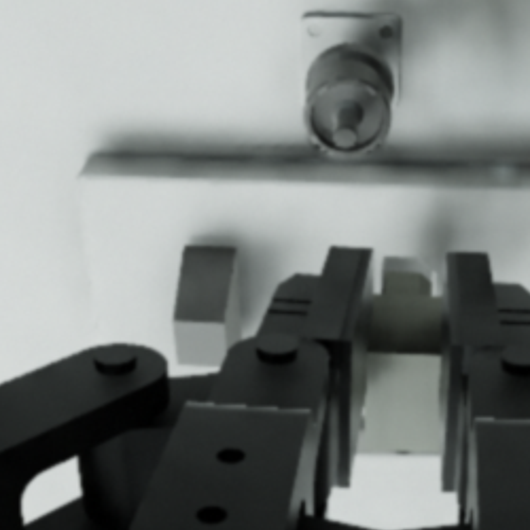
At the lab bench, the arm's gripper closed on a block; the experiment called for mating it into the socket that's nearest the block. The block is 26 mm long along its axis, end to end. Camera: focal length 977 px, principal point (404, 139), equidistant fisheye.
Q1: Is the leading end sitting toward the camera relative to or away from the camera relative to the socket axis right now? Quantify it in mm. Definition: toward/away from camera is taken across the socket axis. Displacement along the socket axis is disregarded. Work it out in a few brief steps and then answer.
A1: Leading end at (408, 309), socket at (408, 299)
Gap along the axis ≈ 8.5 mm
Pushed straight in, it lands at (407, 284)
Its miss has a component of 14.8 px toward the camera
Scale that way ≈ 4.37 px/mm
Offset = 14.8 / 4.37 = 3.4 mm
Answer: toward, 3.4 mm
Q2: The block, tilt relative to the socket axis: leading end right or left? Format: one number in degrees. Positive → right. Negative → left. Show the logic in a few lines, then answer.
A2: Leading end at (408, 309)
20 mm back along its center line: (404, 380)
If it were straight, that would be at (411, 377)
The difference has a component of 7.0 px left
At about 6.07 px/mm, that's 7.0 / 6.07 = 1.2 mm
Its rear end leans asin(1.2 / 20) = 3° that way, so its leading end points right
Answer: +3
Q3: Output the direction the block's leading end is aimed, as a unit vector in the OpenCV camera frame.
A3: [0.04, -0.44, 0.90]
